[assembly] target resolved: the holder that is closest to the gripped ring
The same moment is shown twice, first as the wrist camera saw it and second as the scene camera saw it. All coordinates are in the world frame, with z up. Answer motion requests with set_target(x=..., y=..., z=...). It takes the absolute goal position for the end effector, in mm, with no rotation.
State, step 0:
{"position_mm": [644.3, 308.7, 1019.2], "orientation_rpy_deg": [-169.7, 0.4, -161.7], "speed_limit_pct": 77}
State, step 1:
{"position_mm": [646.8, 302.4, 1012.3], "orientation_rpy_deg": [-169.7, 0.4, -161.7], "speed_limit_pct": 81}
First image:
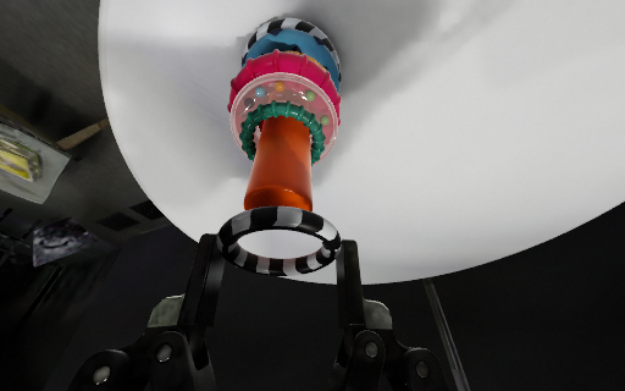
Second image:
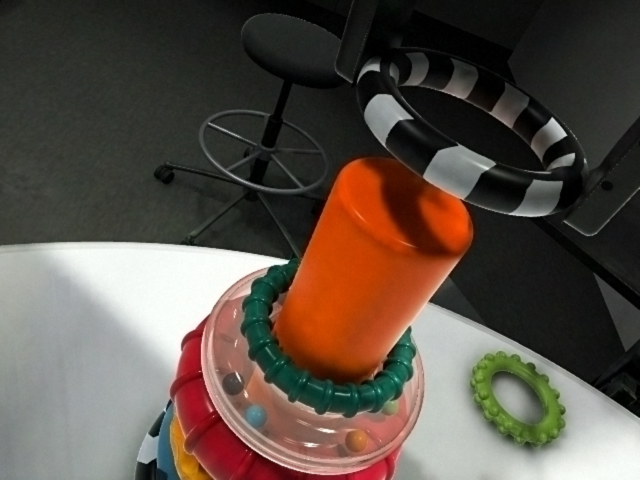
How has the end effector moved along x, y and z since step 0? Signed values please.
[2.5, -6.3, -6.9]
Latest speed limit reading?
81%
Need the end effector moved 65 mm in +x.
set_target(x=711.8, y=302.4, z=1012.3)
